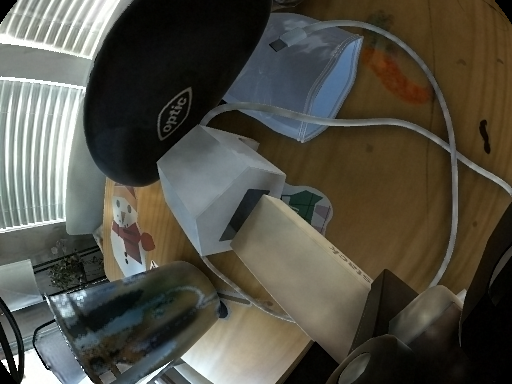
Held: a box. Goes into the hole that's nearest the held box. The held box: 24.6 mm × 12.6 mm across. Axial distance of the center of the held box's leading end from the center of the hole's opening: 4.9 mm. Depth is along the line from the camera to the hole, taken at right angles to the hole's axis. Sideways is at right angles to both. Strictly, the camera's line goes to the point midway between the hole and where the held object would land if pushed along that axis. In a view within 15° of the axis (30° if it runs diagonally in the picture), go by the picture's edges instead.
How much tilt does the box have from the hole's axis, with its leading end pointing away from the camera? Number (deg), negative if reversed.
5
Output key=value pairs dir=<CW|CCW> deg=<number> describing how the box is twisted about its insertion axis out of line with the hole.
dir=CW deg=7
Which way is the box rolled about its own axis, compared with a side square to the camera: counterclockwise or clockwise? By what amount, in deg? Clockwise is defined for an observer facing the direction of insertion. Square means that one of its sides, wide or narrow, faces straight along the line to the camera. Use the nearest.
22° counterclockwise
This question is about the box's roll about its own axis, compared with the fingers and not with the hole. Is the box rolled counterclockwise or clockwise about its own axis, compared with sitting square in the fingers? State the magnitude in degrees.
8° clockwise
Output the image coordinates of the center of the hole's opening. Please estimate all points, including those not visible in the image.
x=244, y=216
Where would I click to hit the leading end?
x=254, y=221
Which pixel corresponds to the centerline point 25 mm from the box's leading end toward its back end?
x=298, y=266
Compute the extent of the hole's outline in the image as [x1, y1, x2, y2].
[218, 188, 270, 241]
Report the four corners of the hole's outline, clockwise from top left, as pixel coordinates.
x=248, y=188, x=270, y=190, x=241, y=237, x=218, y=241
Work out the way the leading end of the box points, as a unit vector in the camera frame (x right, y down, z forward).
[-0.60, -0.54, 0.59]
